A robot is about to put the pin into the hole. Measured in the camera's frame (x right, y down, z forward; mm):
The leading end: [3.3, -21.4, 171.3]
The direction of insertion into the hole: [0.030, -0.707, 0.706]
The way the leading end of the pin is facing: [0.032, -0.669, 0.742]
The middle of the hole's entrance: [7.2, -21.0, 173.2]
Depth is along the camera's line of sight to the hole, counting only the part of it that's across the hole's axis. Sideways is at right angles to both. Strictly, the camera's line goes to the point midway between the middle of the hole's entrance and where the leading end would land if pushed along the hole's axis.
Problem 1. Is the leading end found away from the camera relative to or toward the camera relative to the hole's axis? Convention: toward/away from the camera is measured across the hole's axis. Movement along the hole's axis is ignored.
Toward
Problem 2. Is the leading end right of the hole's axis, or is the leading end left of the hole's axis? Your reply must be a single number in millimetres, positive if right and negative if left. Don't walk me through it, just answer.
-3.8
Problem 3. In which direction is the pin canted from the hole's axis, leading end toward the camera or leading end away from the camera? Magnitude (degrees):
Away, 3°
